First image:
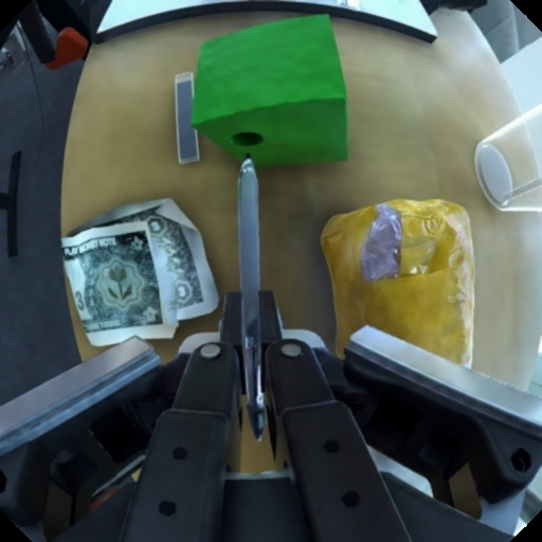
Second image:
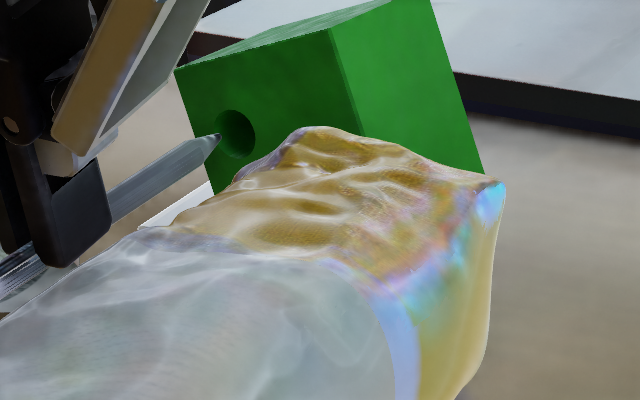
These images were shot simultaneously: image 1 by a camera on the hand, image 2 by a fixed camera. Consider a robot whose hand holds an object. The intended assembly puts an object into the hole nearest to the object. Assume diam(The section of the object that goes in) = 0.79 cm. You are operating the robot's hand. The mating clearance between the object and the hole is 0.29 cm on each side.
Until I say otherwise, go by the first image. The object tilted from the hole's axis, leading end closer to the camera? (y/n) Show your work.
If it were straight, the object would be seen about 67° from end-on
It's seen about 74° from end-on
Its back end leans 74 - 67 = 7° farther from the camera, so its leading end points closer to the camera
Answer: Yes
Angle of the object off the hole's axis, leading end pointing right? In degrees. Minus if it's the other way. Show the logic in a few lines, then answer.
Leading end at [247, 153]
50 mm back along its center line: [250, 276]
If it were straight, that would be at [249, 278]
The difference has a component of 1.1 px right
At about 2.53 px/mm, that's 1.1 / 2.53 = 0.4 mm
Its back end leans asin(0.4 / 50) = 0° that way
Answer: 0
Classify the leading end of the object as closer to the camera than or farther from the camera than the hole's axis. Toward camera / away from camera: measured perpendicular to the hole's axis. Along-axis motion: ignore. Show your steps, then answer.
The first image: leading end at [247, 153], hole at [246, 139]
The second image: leading end at [218, 136], hole at [234, 134]
Let g be the gap along the axis, d the offset away from the first image's camera, and s the offset to the right in the first image
s ≈ 0.3 mm
In the first image it looks 5.9 mm out along the axis: 0.9 g + 0.44 d = 5.9
In the second image it looks -1.2 mm across the axis (down is positive): 0.85 d + 0.52 s = -1.2
Solving: g = 7.3 mm, d = -1.6 mm
Answer: Closer
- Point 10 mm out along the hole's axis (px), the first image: [246, 161]
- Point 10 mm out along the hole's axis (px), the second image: [211, 144]
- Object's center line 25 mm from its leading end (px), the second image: [161, 174]
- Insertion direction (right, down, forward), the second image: [0.56, -0.30, 0.77]
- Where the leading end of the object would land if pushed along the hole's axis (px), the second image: [235, 128]
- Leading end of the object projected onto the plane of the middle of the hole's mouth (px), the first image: [247, 137]
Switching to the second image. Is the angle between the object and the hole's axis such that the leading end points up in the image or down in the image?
Up
